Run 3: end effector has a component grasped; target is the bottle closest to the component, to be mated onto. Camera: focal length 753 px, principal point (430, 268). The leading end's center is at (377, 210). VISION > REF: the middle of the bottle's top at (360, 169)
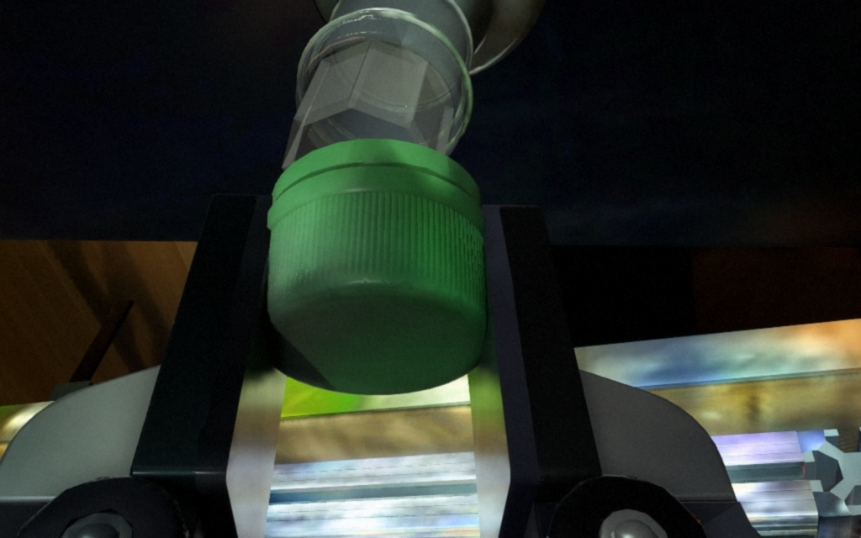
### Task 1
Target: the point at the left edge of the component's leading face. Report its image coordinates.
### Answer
(270, 195)

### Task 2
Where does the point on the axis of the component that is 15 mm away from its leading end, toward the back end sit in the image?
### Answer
(376, 320)

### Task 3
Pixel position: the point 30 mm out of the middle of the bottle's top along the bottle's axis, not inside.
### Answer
(302, 348)

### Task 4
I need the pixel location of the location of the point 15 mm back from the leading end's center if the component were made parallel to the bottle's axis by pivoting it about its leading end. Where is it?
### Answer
(352, 300)

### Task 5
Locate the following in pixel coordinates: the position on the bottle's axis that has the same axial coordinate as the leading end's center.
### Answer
(347, 209)

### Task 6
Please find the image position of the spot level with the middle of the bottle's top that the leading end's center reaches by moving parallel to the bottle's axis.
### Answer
(389, 170)

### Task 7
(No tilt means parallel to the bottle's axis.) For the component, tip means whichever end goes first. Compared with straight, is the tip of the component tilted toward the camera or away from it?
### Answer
The tip is tilted 10° toward the camera.

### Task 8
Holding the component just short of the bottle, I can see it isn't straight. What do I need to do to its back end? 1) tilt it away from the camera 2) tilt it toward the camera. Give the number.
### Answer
2

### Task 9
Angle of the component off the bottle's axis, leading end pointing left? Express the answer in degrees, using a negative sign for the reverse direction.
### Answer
+12

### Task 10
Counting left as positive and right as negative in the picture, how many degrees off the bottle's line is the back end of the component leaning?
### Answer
-12°

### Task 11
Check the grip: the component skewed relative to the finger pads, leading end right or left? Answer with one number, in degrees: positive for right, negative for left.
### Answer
0

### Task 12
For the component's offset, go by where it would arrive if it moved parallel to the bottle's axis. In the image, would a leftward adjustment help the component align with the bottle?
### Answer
Yes

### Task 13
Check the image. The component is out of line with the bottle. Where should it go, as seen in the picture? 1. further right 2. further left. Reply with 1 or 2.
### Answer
2

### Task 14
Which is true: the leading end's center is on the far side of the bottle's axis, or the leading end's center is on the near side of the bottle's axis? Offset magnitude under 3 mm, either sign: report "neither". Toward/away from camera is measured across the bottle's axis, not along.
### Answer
neither

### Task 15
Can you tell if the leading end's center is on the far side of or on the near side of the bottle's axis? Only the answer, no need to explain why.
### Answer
Near side
